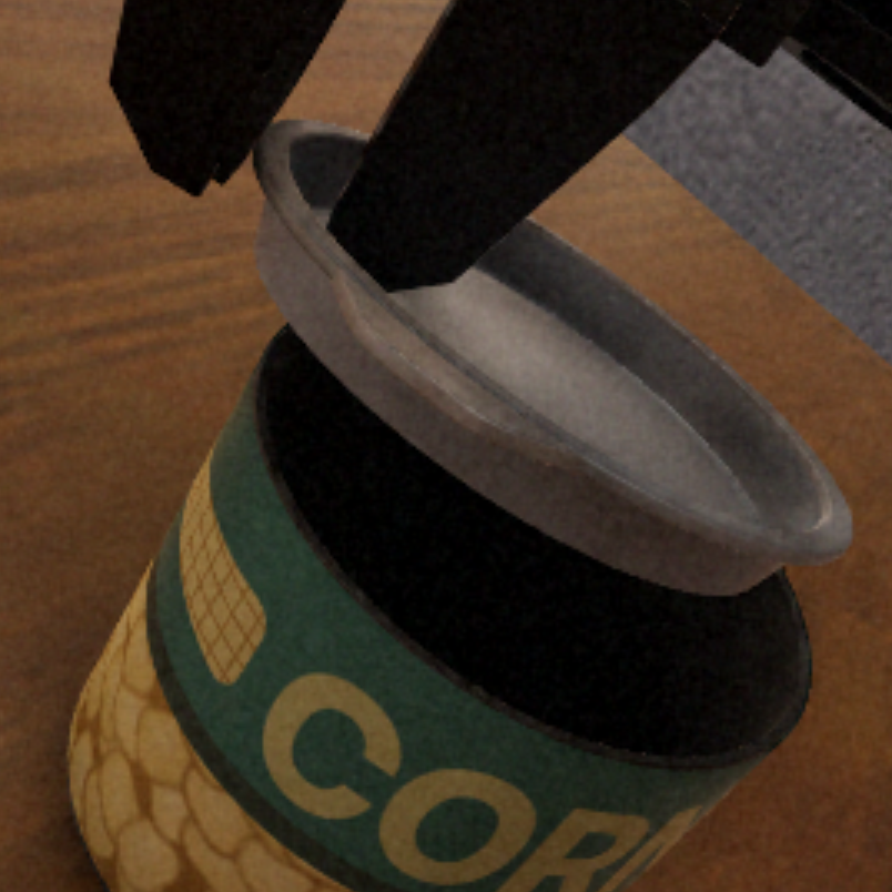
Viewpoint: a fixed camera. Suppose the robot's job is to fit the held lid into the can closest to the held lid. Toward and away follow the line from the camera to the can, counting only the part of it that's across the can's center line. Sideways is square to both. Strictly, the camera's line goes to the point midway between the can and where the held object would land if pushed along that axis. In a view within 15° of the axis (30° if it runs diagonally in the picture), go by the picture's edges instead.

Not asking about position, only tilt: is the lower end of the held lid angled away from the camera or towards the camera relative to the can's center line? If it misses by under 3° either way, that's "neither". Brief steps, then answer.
Lower end at (517, 391)
10 mm back along its center line: (576, 307)
If it were straight, that would be at (572, 312)
The difference has a component of 8.2 px away from the camera
At about 4.35 px/mm, that's 8.2 / 4.35 = 1.9 mm
Its top leans asin(1.9 / 10) = 11° that way, so its lower end points towards the camera
Final answer: Towards
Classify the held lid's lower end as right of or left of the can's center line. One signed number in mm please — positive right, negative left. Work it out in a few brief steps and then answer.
Lower end at (517, 391), can at (546, 507)
Gap along the axis ≈ 8.6 mm
Pushed straight in, it lands at (473, 455)
Its miss has a component of 90.2 px left
Scale that way ≈ 9.88 px/mm
Offset = 90.2 / 9.88 = 9.1 mm
Final answer: -9.1
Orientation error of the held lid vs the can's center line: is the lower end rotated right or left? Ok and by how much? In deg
0°
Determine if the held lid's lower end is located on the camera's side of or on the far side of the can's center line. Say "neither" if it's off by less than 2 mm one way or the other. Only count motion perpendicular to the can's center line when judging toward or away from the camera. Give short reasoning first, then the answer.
Lower end at (517, 391), can at (546, 507)
Gap along the axis ≈ 8.6 mm
Pushed straight in, it lands at (473, 455)
Its miss has a component of 0.1 px away from the camera
Scale that way ≈ 5.0 px/mm
Offset = 0.1 / 5.0 = 0.0 mm
Final answer: neither
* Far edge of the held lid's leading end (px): (565, 337)
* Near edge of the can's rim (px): (444, 665)
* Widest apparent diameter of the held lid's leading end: 617 px
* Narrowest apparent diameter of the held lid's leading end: 178 px
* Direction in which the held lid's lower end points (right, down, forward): [-0.52, 0.73, 0.44]
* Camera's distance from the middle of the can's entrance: 14.6 cm
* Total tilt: 11°
